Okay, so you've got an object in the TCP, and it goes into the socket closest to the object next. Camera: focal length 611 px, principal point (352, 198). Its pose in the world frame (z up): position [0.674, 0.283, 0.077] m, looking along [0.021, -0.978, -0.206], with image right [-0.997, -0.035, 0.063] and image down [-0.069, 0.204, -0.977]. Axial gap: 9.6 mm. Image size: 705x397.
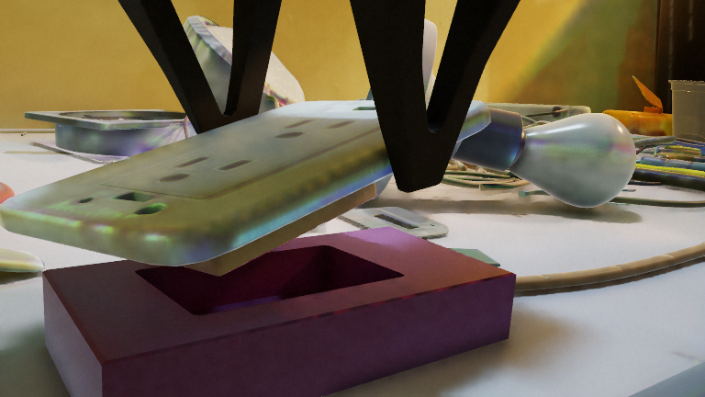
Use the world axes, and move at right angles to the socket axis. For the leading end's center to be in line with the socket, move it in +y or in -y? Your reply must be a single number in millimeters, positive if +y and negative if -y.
12
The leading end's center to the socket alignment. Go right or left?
Right
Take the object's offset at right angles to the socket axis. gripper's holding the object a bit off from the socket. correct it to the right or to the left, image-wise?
to the right
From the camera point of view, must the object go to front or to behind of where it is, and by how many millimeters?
To front, 13 mm
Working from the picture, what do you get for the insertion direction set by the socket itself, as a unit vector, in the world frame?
[0.00, 0.00, -1.00]
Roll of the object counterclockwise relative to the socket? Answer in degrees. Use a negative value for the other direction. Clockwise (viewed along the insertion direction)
11
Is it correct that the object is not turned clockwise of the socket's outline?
Yes
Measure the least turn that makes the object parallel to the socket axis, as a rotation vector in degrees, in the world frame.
[8, -12, 0]
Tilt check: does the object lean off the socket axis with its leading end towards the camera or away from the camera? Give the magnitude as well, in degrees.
Away, 6°
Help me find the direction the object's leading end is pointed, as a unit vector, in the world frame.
[-0.21, -0.14, -0.97]
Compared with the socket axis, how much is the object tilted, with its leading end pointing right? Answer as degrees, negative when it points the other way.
13
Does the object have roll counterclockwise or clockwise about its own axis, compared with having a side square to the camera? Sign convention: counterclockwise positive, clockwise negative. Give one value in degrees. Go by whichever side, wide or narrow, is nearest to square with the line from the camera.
35
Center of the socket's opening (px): (274, 273)
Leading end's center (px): (267, 226)
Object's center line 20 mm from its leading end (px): (253, 160)
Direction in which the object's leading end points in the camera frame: [0.15, 0.93, 0.33]
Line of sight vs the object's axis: 69°
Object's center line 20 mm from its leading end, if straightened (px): (270, 158)
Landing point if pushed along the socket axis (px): (266, 258)
